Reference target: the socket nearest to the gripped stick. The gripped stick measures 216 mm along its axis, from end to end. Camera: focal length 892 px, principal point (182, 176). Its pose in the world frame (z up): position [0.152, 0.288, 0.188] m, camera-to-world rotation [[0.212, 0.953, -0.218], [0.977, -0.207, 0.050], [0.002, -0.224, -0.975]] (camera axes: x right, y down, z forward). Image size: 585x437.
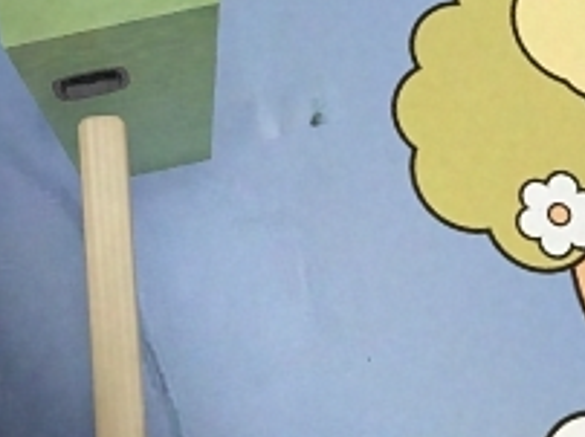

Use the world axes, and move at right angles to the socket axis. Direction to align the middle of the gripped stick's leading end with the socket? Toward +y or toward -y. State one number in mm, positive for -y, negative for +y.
0.5
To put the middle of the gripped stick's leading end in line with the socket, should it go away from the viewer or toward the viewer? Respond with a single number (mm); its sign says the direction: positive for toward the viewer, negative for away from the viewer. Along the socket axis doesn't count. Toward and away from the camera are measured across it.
-3.4
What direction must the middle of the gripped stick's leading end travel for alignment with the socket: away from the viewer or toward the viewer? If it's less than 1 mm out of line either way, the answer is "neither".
away
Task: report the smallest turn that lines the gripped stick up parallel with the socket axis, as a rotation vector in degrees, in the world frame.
[0, -4, 8]
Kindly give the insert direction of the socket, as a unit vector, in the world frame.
[-1.00, 0.00, 0.00]
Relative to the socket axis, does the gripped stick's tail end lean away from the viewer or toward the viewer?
away
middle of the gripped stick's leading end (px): (101, 120)
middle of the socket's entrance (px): (91, 84)
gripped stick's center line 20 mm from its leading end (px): (110, 268)
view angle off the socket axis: 70°
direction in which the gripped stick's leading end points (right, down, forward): [-0.07, -0.99, 0.16]
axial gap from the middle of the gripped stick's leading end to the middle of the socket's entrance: 6.5 mm
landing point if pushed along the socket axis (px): (92, 75)
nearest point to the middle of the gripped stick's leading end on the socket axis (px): (100, 128)
